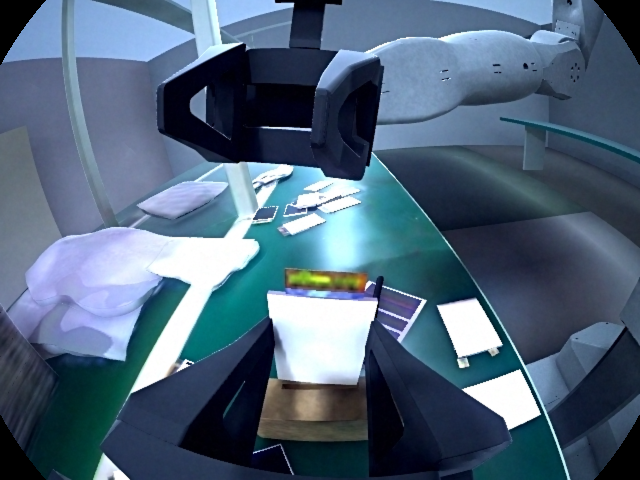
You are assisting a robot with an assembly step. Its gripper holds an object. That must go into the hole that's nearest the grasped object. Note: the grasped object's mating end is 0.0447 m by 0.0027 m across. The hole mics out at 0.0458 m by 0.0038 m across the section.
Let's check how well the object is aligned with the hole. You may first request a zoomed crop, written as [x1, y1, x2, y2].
[240, 230, 440, 430]
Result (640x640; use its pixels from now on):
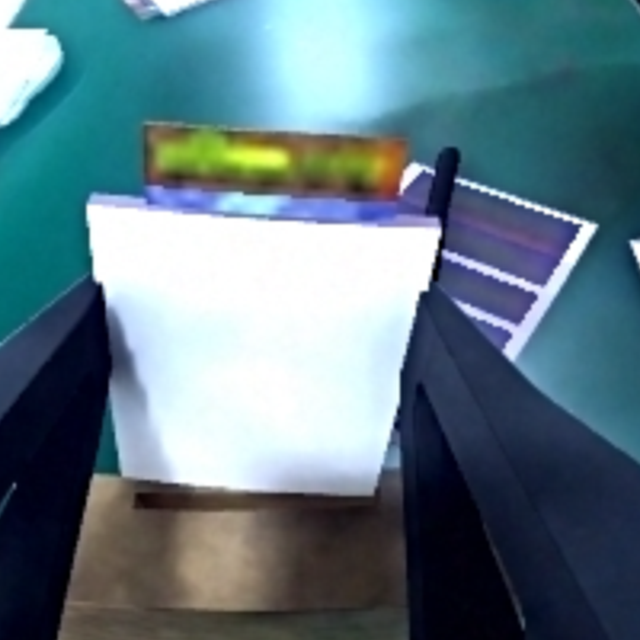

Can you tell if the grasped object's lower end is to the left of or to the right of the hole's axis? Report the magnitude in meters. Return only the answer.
0.0000 m

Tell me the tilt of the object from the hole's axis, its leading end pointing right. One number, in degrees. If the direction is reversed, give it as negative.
-12
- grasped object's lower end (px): [247, 484]
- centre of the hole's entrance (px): [253, 501]
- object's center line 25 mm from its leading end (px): [253, 402]
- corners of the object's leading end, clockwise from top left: [124, 465], [372, 484], [372, 496], [121, 476]
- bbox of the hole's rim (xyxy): [132, 486, 380, 509]
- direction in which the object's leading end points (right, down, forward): [-0.05, 0.90, 0.44]
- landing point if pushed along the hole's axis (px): [253, 500]
